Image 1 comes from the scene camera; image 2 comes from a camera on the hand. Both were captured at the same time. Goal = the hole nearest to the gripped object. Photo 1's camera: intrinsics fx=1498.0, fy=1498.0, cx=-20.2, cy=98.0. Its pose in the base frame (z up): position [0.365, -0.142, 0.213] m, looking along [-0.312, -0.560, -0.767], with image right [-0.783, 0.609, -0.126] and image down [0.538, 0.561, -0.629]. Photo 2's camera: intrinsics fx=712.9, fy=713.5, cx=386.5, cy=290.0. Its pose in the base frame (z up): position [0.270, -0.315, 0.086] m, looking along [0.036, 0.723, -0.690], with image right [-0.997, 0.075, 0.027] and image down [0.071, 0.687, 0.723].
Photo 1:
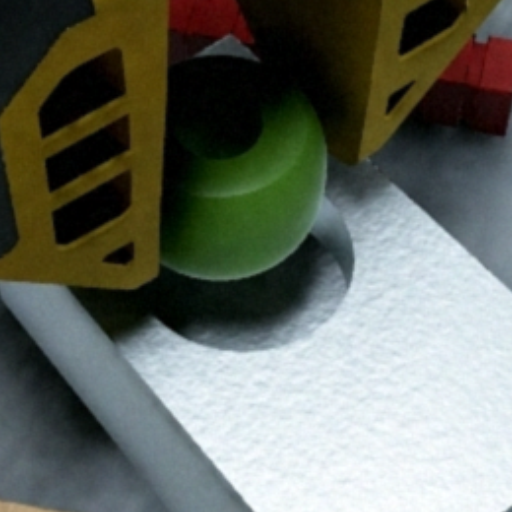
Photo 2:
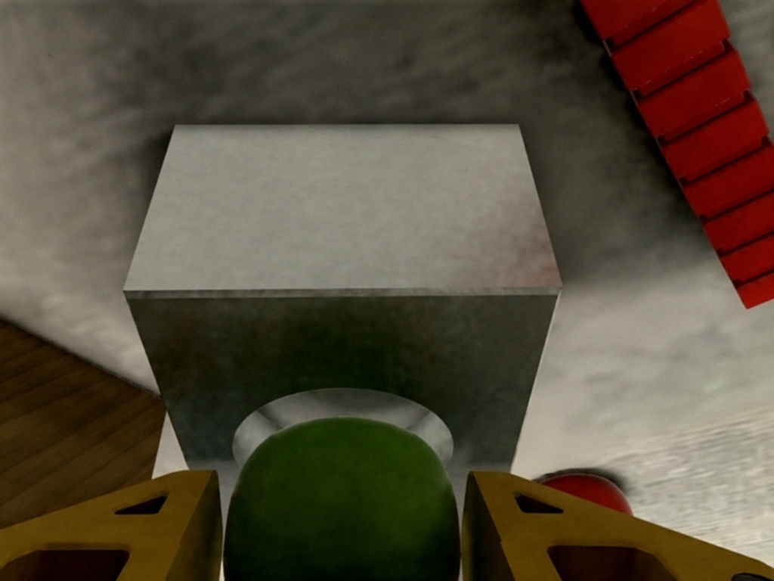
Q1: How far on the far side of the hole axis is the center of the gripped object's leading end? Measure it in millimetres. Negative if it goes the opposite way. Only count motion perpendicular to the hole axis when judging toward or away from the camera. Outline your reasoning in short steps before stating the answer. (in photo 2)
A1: Photo 2: leading end at (345, 463), hole at (343, 452)
Photo 1: leading end at (217, 207), hole at (239, 253)
Let g be the gap along the axis, d the offset away from photo 2's camera, and s the offset to the right in photo 2
s ≈ 0.2 mm
In photo 2 it looks 1.3 mm out along the axis: 0.86 g + 0.51 d = 1.3
In photo 1 it looks 6.3 mm out along the axis: 0.55 g - 0.67 d + 0.51 s = 6.3
Solving: g = 4.7 mm, d = -5.4 mm
So: -5.4
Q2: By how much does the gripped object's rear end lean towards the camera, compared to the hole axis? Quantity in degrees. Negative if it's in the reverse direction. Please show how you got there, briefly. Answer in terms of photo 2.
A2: If it were straight, the gripped object would be seen about 60° from end-on
It's seen about 61° from end-on
Its rear end leans 61 - 60 = 1° further from the camera, so its leading end points nearer to the camera
So: -1
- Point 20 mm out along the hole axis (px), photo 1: (240, 169)
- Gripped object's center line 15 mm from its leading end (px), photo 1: (217, 144)
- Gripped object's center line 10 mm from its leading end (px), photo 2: (343, 536)
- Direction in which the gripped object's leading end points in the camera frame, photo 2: [-0.02, -0.74, 0.67]
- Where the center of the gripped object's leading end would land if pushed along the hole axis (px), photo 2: (345, 432)
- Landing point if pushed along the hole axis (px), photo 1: (217, 226)
